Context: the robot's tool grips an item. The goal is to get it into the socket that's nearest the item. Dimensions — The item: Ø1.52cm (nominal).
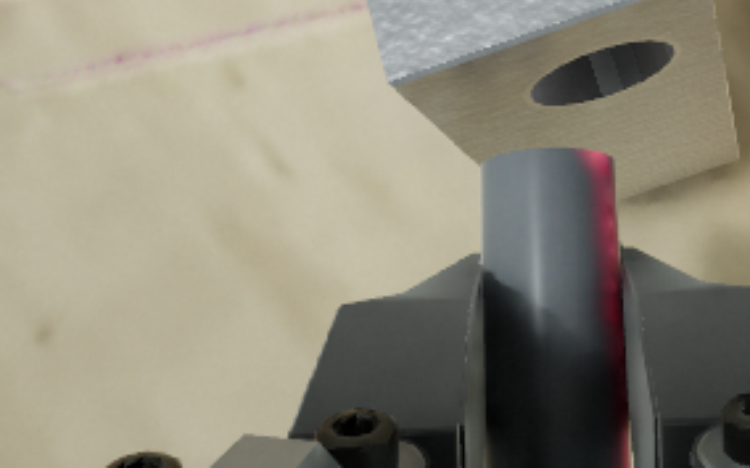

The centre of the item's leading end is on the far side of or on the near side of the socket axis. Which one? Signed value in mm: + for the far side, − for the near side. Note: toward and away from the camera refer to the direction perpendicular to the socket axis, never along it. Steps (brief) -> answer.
Leading end at [547, 165], socket at [603, 74]
Gap along the axis ≈ 9.4 mm
Pushed straight in, it lands at [524, 89]
Its miss has a component of 10.0 px to the near side
Scale that way ≈ 2.62 px/mm
Offset = 10.0 / 2.62 = 3.8 mm
=> -3.8
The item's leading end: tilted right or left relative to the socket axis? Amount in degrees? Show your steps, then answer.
Leading end at [547, 165]
30 mm back along its center line: [556, 450]
If it were straight, that would be at [629, 436]
The difference has a component of 73.1 px left
At about 9.69 px/mm, that's 73.1 / 9.69 = 7.5 mm
Its tail end leans asin(7.5 / 30) = 14° that way, so its leading end points right
=> 14° right
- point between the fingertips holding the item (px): [549, 259]
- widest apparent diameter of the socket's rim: 151 px
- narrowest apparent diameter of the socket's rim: 46 px
